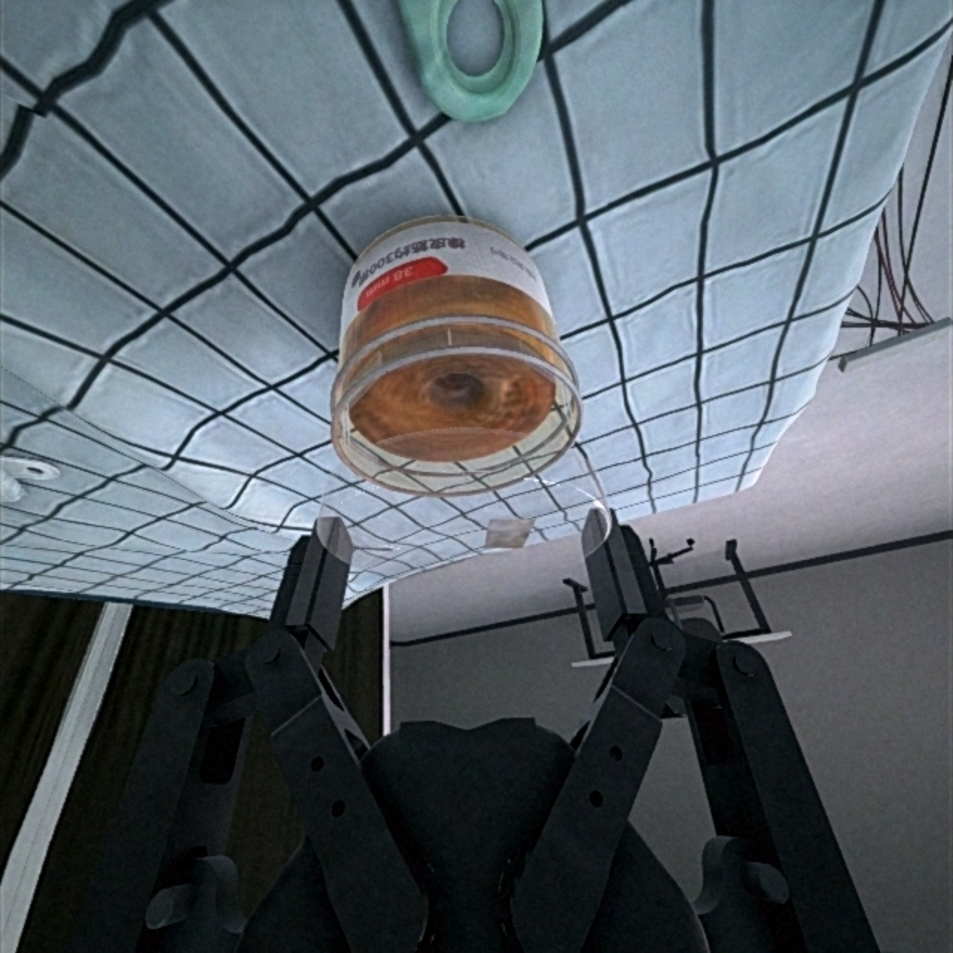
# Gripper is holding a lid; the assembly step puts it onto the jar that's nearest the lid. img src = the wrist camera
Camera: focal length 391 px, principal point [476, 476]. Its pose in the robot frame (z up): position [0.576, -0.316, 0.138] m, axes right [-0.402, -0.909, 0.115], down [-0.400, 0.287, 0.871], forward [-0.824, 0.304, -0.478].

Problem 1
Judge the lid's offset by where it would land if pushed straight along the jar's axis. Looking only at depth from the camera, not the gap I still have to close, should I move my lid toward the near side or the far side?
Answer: Toward the near side.
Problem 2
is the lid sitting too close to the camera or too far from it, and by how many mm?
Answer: too far from the camera, 3.6 mm
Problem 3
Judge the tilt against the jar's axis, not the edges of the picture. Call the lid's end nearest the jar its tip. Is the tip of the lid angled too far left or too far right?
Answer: Too far right
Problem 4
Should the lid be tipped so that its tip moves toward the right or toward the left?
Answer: Its tip should move toward the left.
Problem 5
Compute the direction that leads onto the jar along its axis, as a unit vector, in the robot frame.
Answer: [0.00, 0.00, -1.00]
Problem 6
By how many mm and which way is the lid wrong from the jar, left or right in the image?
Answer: 1.0 mm left
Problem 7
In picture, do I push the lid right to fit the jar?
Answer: Yes
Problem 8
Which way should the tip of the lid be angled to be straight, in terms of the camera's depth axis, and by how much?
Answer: Toward the camera, 2.0°
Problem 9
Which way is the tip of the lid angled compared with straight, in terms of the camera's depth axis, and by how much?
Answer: Away from the camera, 2.0°
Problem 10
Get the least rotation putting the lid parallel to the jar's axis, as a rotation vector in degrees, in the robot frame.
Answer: [4, -4, 0]
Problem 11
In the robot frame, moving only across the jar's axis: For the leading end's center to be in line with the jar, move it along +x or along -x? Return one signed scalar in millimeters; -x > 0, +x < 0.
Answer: -2.9
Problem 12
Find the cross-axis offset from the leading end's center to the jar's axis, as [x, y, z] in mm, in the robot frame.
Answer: [2.9, -2.3, 0.0]
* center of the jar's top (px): [461, 443]
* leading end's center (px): [465, 510]
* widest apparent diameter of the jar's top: 253 px
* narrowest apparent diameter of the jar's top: 147 px
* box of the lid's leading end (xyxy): [323, 426, 604, 555]
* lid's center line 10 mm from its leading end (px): [465, 539]
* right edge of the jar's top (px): [582, 430]
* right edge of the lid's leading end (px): [600, 505]
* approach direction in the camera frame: [-0.11, -0.87, 0.48]
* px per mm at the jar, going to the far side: 1.6
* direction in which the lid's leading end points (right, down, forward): [-0.03, -0.86, 0.51]
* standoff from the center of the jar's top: 23.0 mm
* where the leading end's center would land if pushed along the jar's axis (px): [458, 449]
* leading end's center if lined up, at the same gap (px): [468, 505]
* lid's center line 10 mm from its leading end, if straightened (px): [468, 539]
